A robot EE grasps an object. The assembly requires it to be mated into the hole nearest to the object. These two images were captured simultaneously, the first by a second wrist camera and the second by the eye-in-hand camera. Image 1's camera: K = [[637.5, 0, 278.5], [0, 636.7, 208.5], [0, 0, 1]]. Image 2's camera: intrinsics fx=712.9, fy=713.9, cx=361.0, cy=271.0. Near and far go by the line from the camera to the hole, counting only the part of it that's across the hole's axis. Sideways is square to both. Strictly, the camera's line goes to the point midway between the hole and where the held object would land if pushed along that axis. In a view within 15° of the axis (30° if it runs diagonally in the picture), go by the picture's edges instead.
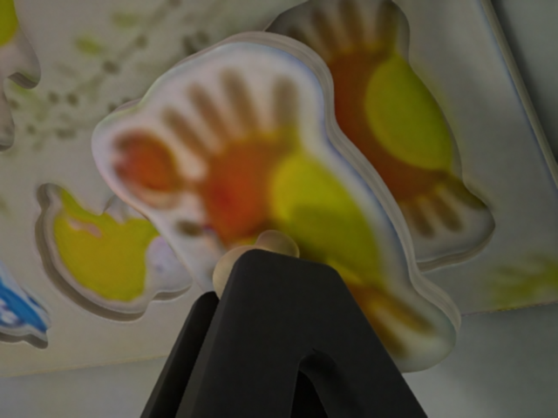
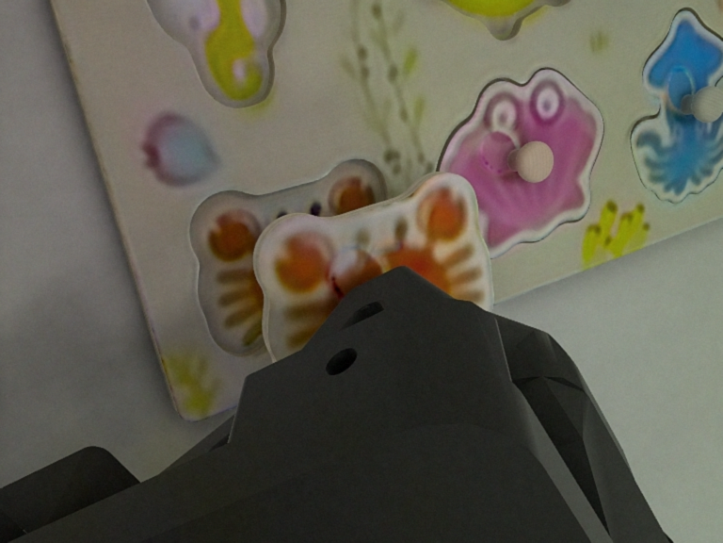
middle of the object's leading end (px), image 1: [275, 230]
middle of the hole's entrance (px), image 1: [345, 156]
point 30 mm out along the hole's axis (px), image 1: [284, 245]
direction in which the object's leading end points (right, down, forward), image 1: [0.39, -0.57, 0.73]
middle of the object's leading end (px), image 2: [377, 282]
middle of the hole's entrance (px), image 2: [303, 255]
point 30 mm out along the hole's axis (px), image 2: [356, 278]
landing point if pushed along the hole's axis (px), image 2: [318, 258]
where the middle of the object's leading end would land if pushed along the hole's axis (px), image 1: [344, 135]

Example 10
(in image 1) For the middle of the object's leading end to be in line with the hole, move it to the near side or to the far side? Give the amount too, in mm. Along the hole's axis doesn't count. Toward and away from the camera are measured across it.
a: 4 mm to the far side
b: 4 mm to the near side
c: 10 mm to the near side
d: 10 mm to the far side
a

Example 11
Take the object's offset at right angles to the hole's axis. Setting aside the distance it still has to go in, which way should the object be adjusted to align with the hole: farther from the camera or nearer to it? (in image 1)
Farther

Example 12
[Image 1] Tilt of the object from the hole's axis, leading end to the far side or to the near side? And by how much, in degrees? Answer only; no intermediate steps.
near side, 1 deg

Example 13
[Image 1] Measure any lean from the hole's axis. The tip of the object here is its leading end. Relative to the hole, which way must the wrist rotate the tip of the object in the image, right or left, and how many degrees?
Right, 2 degrees

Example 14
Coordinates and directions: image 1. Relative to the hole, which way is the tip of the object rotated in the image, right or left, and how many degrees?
Left, 2 degrees
